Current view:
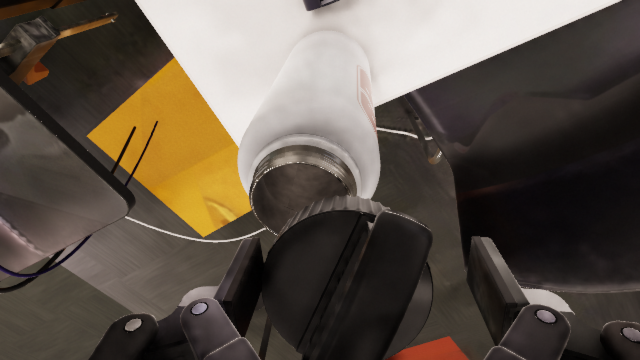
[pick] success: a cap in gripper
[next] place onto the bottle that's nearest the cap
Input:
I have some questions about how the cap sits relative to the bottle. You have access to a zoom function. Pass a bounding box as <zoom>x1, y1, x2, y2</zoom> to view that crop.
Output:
<zoom>190, 40, 510, 360</zoom>
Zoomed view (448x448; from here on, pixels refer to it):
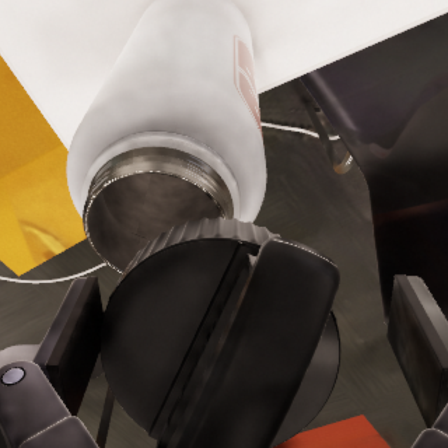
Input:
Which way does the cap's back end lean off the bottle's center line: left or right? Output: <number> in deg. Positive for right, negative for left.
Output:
-3
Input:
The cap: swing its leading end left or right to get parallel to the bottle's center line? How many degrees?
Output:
3 deg left
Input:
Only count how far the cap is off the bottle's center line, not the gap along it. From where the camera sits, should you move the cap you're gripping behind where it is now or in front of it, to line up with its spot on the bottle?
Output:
In front
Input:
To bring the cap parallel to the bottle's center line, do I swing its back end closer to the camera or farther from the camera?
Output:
Farther
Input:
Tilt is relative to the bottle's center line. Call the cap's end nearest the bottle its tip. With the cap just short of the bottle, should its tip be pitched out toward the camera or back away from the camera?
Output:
Out toward the camera
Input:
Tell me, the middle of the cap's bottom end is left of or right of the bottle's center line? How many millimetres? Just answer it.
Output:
26 mm right
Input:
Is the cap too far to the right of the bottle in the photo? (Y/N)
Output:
Y
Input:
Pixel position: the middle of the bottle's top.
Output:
(155, 232)
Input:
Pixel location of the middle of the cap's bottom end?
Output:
(218, 316)
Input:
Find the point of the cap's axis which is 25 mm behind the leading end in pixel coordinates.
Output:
(216, 356)
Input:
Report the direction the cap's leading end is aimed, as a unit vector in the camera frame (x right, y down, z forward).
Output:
[0.10, -0.21, 0.97]
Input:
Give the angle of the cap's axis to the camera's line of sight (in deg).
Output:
26
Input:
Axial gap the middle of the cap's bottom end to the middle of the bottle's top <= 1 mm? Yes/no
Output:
No
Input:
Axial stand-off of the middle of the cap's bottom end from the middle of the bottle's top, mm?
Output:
38 mm
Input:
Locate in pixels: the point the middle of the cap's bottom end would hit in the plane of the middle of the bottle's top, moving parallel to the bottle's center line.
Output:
(220, 242)
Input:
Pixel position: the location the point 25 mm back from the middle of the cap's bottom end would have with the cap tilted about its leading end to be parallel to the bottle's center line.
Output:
(217, 382)
